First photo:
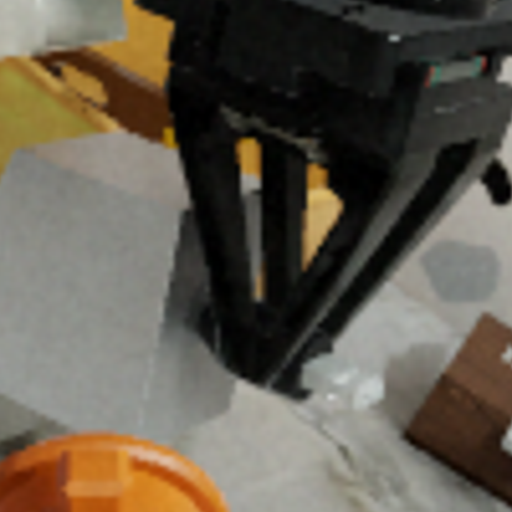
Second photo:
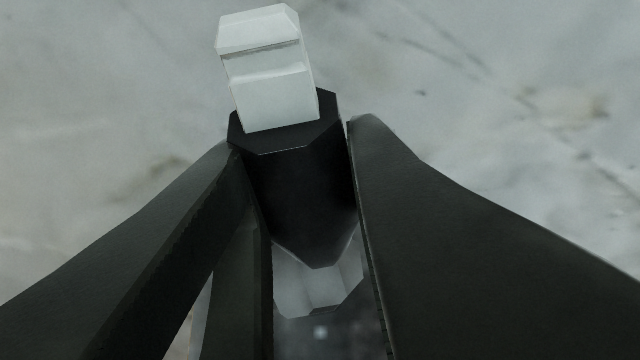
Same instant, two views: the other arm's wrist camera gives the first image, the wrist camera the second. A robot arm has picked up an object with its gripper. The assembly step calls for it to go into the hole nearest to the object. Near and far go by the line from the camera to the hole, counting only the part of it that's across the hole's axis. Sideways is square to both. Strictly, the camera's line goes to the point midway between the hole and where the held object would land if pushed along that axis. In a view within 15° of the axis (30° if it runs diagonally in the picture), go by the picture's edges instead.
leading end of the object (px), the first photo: [205, 319]
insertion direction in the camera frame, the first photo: [-0.78, -0.21, 0.60]
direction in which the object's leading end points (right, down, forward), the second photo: [0.20, 0.74, 0.65]
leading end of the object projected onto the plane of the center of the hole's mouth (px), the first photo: [201, 317]
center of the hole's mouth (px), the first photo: [210, 305]
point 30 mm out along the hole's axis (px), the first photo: [310, 344]
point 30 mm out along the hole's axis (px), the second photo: [267, 155]
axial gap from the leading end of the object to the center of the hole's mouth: 1.3 mm
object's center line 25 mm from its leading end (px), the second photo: [292, 151]
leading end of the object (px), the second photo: [321, 250]
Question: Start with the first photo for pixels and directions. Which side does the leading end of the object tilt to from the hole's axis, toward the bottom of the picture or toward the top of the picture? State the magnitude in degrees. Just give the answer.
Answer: 3° up
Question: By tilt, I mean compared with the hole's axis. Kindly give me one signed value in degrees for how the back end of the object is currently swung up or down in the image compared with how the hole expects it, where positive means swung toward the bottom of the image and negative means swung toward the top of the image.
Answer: +3°
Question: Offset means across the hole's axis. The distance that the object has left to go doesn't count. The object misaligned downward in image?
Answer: Yes
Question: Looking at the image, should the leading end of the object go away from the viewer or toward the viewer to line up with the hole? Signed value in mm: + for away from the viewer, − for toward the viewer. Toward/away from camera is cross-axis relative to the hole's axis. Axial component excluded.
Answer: 1.8
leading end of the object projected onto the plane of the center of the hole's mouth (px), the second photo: [323, 254]
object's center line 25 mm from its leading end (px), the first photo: [288, 357]
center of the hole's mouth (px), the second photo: [308, 269]
